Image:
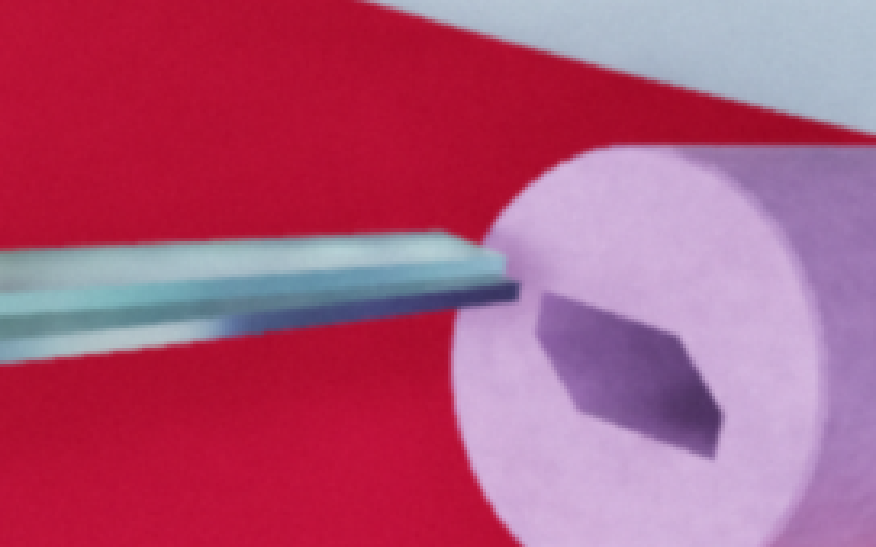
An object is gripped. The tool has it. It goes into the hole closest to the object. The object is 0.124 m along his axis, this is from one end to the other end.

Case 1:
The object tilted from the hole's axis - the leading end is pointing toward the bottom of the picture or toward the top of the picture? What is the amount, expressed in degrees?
1° up
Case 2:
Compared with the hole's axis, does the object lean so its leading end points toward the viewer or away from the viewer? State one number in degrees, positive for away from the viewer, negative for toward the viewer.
-8
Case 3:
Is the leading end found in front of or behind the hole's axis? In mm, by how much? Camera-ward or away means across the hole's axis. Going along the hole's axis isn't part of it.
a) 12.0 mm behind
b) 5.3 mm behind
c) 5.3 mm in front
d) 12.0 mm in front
b
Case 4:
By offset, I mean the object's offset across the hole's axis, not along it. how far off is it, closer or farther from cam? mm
farther, 5.3 mm
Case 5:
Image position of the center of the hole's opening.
[627, 373]
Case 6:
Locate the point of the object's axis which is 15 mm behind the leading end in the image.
[250, 283]
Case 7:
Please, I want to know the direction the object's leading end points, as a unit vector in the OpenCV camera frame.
[0.69, -0.05, 0.72]
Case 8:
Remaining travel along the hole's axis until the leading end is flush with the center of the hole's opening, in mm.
4.4 mm
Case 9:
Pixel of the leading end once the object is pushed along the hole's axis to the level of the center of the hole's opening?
[536, 262]
